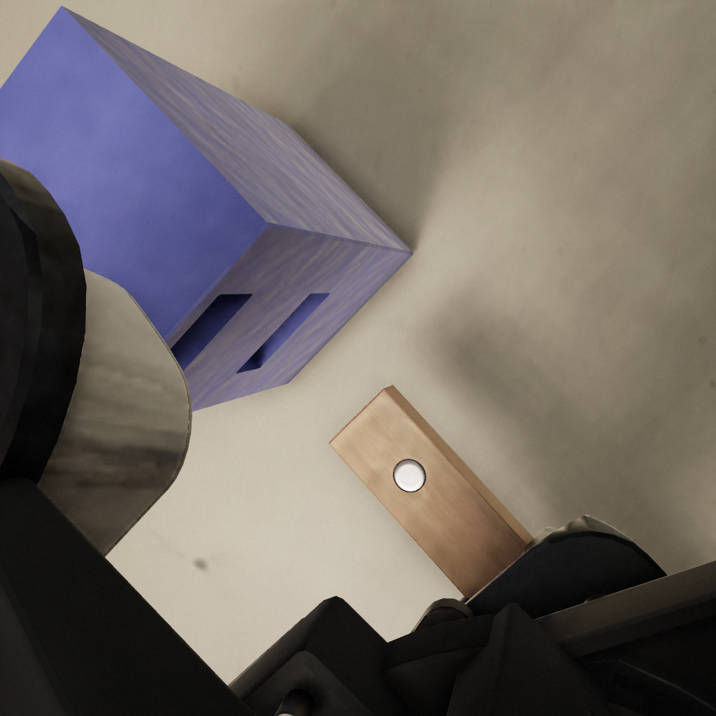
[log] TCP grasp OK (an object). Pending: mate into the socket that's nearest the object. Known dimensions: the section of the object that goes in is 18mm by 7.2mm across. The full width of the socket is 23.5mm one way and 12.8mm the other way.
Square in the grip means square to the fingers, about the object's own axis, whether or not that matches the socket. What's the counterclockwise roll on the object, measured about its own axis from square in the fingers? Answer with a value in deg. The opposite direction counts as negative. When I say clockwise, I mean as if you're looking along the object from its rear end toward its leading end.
1
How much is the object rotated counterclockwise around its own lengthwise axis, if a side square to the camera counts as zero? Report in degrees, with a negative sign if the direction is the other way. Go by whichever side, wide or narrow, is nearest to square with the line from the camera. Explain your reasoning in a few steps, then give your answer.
Across its leading end, its midline runs from (332, 440) to (388, 385)
Square to the camera, that would run from (329, 441) to (390, 385)
So it's rolled about 19° counterclockwise
Answer: 19
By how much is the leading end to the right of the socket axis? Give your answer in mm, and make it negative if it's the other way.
0.2
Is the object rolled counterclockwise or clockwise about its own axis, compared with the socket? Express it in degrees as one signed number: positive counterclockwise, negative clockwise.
1
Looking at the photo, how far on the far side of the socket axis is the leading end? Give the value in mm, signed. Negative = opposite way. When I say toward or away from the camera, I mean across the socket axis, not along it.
8.5
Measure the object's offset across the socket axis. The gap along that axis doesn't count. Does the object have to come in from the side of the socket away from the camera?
Yes
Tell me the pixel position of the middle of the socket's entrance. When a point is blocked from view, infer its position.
(283, 332)
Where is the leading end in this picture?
(360, 413)
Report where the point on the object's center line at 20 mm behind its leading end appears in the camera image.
(423, 482)
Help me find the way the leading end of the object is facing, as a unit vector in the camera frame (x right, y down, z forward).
[-0.67, -0.73, 0.15]
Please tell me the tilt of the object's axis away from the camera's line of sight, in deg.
84
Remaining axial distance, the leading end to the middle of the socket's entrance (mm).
22.7 mm
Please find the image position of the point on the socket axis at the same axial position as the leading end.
(356, 411)
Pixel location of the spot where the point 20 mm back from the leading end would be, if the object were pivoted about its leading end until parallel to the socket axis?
(423, 482)
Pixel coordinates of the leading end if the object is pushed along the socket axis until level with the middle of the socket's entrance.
(290, 338)
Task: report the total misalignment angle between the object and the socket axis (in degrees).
0
